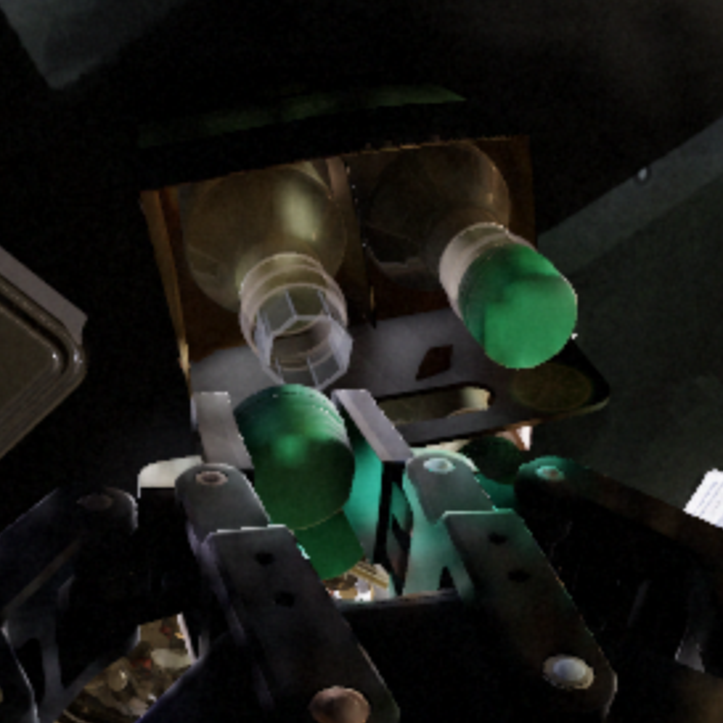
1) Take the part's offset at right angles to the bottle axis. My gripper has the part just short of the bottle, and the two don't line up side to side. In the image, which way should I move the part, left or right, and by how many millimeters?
Right, 10.3 mm
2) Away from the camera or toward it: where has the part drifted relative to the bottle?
Away from it
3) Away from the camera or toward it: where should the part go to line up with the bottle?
Toward it
